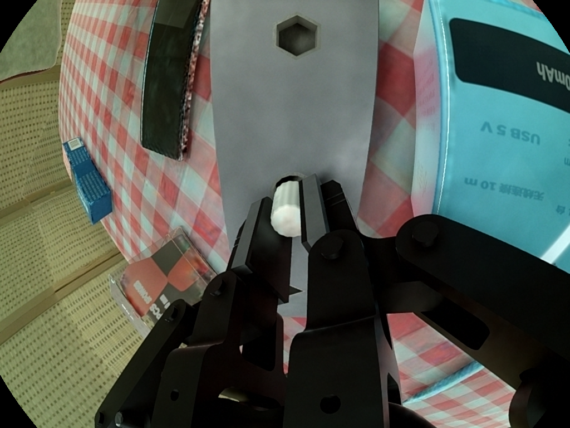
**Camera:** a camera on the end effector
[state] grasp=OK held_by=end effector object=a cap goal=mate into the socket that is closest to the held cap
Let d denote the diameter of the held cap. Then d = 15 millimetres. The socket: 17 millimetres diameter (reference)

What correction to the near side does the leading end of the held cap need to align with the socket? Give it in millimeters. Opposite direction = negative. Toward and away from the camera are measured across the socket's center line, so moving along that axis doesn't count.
-0.3

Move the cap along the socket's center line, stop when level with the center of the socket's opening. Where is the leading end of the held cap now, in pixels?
(292, 193)

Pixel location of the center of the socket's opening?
(293, 193)

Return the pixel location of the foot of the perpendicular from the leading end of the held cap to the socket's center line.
(292, 196)

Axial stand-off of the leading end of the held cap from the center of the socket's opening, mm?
2.6 mm

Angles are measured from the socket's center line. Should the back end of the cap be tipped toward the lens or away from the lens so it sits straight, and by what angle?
Toward the lens, 3.2°

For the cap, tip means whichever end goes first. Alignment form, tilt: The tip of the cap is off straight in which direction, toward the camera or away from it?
The tip is off straight by 3.2° toward the camera.

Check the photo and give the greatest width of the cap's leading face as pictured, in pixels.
36 px

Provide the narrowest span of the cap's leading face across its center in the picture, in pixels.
31 px

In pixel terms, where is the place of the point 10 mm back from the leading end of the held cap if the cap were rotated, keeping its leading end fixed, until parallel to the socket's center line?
(292, 208)

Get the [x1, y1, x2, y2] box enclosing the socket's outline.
[273, 175, 312, 210]

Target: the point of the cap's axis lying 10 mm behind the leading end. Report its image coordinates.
(291, 209)

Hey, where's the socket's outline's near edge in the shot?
(293, 175)
